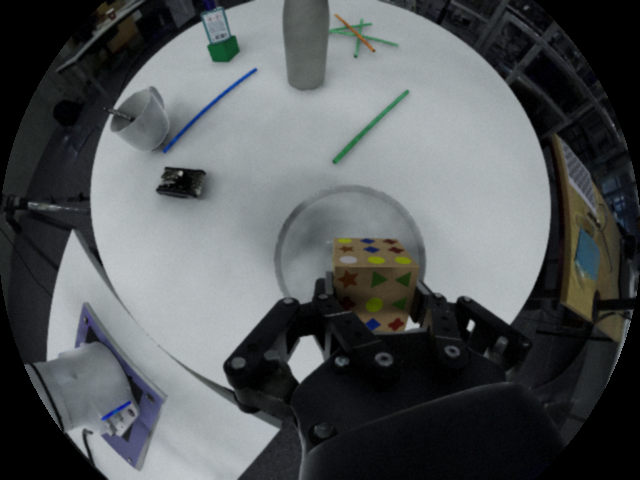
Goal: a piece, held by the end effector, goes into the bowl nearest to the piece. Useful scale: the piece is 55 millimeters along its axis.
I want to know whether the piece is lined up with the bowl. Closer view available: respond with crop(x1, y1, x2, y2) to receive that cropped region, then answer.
crop(230, 150, 500, 420)
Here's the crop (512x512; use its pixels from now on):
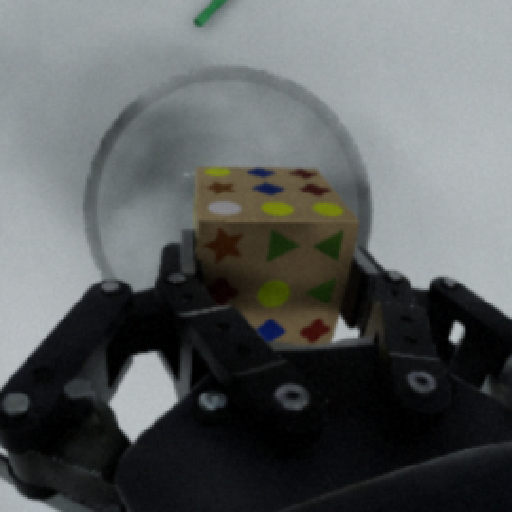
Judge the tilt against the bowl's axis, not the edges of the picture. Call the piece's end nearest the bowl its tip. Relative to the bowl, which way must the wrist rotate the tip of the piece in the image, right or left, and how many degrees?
Left, 4 degrees
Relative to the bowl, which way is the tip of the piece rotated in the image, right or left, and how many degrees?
Right, 4 degrees
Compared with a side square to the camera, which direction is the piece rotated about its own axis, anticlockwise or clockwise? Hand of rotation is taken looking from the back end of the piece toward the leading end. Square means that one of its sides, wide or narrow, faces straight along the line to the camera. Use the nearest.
clockwise
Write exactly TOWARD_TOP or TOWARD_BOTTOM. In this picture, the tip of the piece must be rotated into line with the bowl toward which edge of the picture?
TOWARD_BOTTOM
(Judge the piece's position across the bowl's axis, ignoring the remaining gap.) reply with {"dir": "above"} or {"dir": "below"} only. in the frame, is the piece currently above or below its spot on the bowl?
{"dir": "below"}
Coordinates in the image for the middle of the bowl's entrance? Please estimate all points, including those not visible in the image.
(236, 207)
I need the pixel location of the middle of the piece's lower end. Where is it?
(252, 222)
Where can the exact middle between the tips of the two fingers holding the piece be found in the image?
(259, 253)
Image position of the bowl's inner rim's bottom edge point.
(236, 352)
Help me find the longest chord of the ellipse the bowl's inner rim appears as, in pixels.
278 px
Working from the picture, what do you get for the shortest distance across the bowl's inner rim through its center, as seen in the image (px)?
274 px
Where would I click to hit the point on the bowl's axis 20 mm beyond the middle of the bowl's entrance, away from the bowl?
(245, 203)
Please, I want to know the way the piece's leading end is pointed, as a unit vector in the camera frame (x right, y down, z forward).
[0.04, -0.32, 0.95]
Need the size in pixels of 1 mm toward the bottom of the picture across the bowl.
2.0
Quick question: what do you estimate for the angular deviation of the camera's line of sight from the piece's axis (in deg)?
27°
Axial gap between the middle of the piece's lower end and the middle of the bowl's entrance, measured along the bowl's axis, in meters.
Unclear when looking along the axis: probably 0.0170 to 0.0390 m. A look from the side would settle it.
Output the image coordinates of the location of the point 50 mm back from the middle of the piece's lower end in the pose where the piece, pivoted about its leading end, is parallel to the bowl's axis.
(285, 213)
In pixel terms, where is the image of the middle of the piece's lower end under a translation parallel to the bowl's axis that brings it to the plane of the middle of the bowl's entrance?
(243, 224)
